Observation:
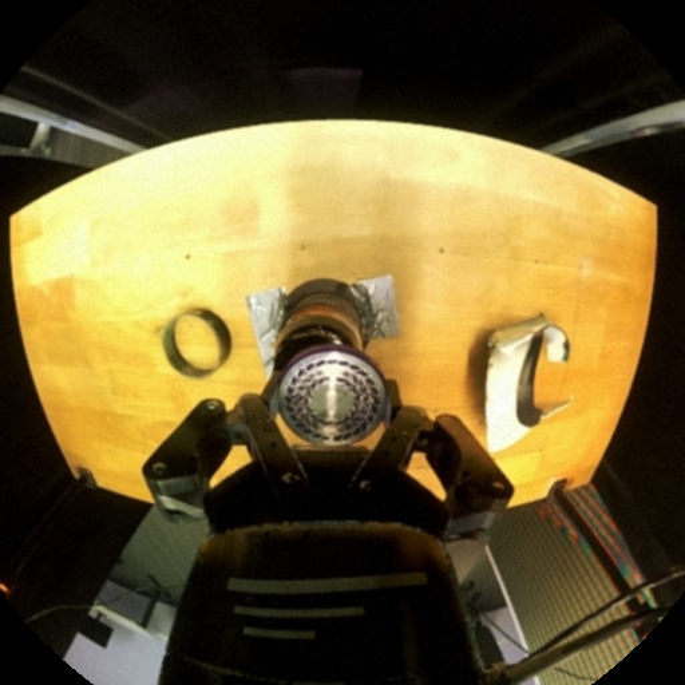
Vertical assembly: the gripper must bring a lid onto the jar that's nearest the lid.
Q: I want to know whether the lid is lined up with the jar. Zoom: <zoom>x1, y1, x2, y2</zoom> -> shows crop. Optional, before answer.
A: <zoom>220, 230, 430, 440</zoom>
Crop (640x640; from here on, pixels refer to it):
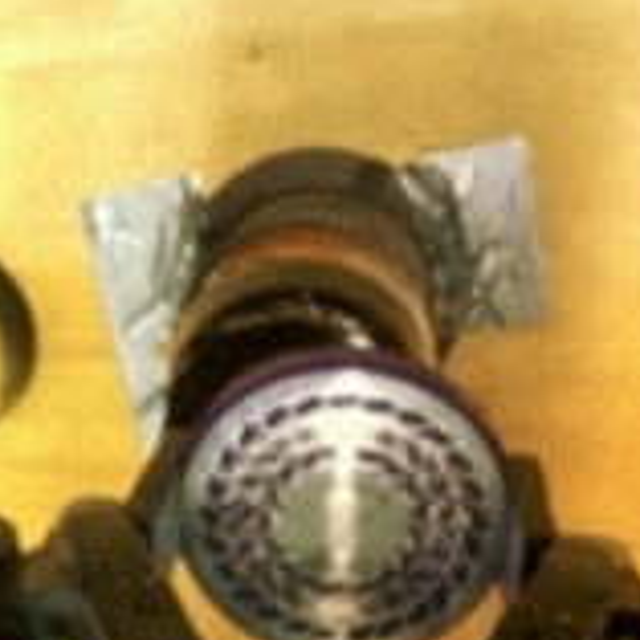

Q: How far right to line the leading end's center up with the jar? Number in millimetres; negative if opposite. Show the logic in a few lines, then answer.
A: Leading end at [344, 505], jar at [290, 442]
Gap along the axis ≈ 28.8 mm
Pushed straight on, it lands at [347, 444]
Its miss has a component of 57.2 px right
Scale that way ≈ 4.41 px/mm
Offset = 57.2 / 4.41 = 13.0 mm
Answer: -13.0

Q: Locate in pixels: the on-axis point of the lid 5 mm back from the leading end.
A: [343, 517]

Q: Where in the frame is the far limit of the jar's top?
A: [278, 553]

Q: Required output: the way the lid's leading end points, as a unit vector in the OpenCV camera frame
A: [-0.01, -0.28, 0.96]

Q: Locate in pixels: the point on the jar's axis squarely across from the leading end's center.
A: [278, 502]
